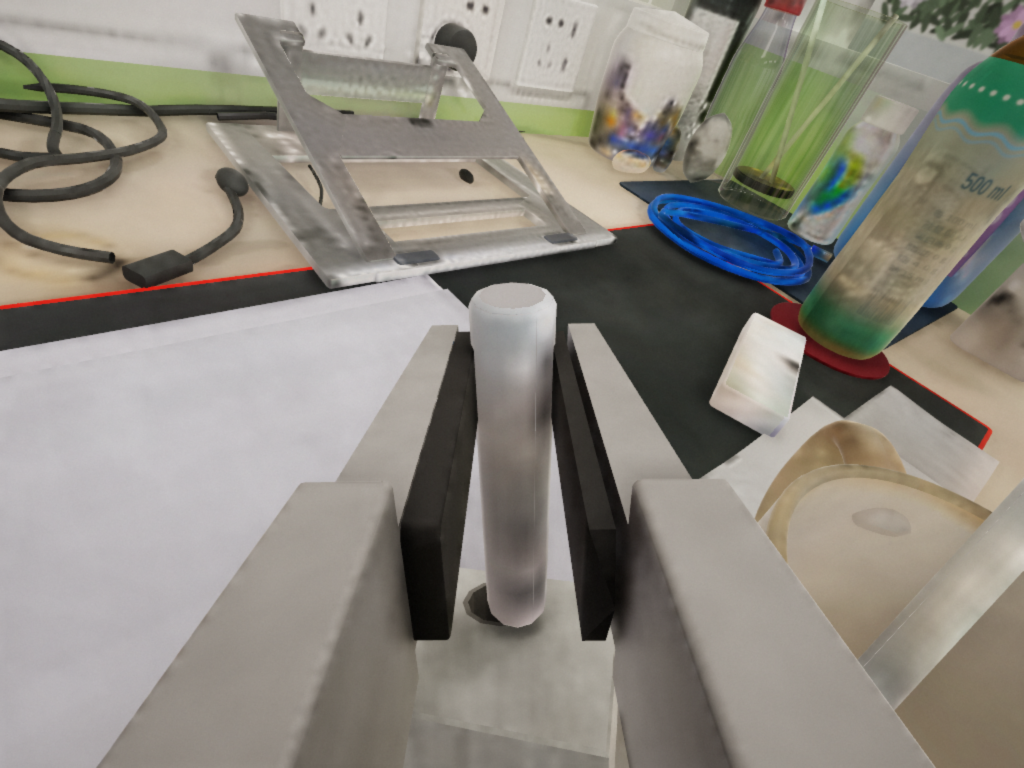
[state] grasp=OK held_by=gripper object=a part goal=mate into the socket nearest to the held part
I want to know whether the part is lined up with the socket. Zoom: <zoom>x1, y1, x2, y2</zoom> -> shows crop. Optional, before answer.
<zoom>360, 400, 710, 750</zoom>
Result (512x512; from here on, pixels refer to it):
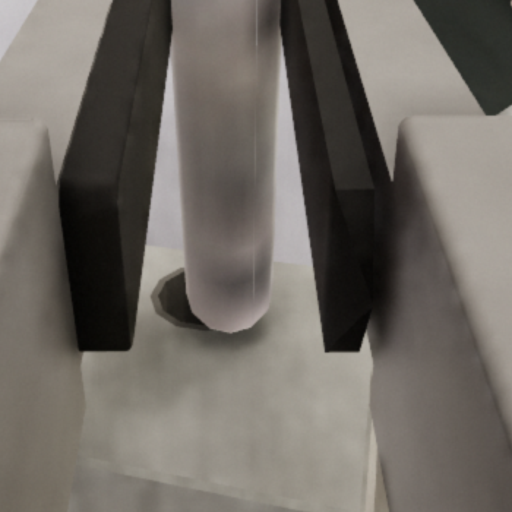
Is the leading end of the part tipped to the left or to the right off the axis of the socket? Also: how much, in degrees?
Right, 1°
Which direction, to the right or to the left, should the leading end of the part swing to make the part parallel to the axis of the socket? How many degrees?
Left, 1°
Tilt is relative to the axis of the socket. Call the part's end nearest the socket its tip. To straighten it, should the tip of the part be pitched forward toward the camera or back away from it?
The tip should be pitched forward toward the camera.
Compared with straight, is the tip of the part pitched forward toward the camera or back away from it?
The tip is pitched back away from the camera.
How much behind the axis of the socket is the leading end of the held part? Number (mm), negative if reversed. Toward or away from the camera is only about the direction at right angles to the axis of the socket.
-8.4
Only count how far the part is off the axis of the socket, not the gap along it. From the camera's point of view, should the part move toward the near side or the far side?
Toward the far side.
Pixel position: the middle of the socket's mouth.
(206, 294)
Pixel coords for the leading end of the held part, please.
(229, 297)
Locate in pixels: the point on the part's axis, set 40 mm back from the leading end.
(226, 77)
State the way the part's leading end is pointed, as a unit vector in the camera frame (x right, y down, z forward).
[0.01, 0.84, 0.54]
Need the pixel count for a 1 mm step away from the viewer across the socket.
3.9
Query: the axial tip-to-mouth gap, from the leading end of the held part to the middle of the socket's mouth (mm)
5.0 mm
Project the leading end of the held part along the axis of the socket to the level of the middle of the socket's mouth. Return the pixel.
(229, 329)
